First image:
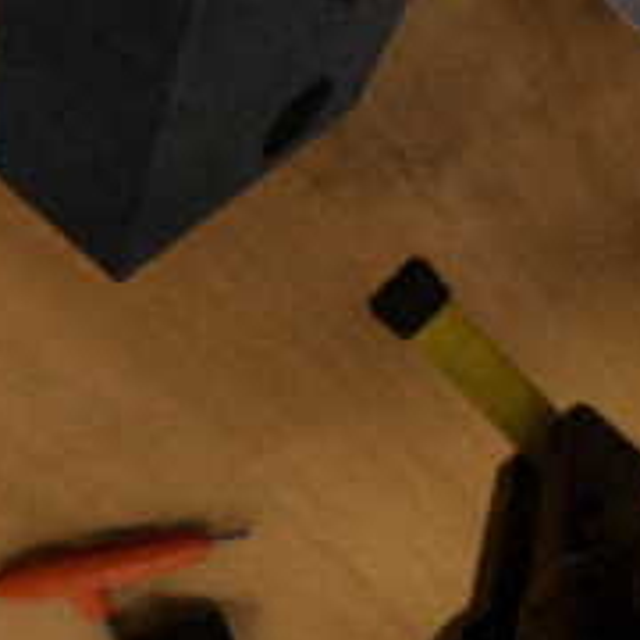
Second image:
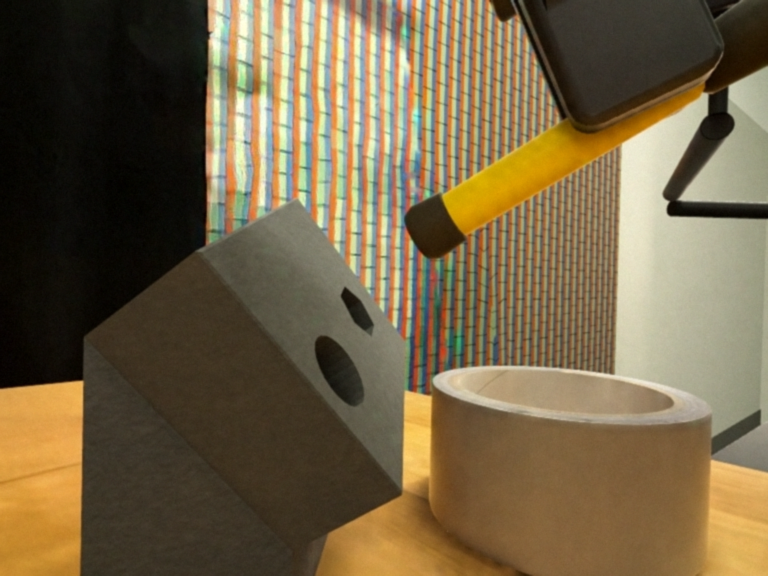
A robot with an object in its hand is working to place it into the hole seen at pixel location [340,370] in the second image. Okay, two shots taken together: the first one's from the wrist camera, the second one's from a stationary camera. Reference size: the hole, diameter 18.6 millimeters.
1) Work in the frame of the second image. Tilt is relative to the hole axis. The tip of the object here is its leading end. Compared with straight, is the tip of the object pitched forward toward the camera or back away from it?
The tip is pitched back away from the camera.
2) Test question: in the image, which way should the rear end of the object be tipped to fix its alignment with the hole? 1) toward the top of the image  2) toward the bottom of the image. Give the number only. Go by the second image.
1
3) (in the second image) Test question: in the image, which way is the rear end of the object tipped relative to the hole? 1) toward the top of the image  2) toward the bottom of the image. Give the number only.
2
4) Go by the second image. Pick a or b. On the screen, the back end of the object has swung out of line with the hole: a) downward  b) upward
a
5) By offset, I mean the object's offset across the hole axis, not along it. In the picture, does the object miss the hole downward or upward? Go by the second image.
It misses upward in the picture.
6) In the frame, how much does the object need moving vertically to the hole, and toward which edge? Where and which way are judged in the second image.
15.5 mm, toward the bottom edge
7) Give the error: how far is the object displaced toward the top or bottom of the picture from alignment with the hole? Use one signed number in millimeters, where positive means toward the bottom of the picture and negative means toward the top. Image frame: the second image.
-15.5 mm
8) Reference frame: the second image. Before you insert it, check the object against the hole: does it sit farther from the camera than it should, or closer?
Closer
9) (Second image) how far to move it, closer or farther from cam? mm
farther, 2.5 mm
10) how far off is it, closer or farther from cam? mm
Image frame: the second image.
closer, 2.5 mm
